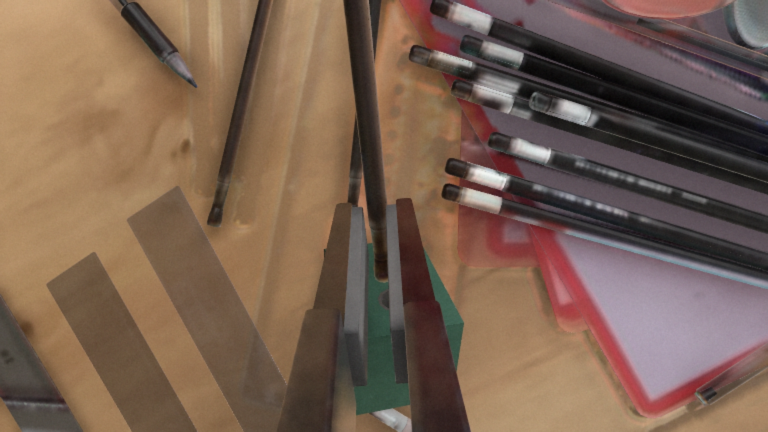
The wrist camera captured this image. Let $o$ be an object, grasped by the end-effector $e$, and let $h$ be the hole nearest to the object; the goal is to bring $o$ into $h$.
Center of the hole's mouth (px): (395, 299)
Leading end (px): (384, 276)
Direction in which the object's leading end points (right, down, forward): [0.08, 0.83, 0.55]
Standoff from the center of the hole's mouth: 0.0147 m
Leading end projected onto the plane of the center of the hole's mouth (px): (382, 312)
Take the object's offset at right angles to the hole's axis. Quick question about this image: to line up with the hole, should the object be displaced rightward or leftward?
It should be displaced rightward.
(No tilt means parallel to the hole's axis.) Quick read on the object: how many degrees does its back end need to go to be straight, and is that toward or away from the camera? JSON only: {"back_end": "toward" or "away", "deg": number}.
{"back_end": "away", "deg": 2}
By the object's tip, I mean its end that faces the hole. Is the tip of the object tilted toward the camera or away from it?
away
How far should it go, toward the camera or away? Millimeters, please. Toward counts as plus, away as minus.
-6.3 mm
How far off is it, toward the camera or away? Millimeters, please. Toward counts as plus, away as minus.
+6.3 mm
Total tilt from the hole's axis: 7 degrees
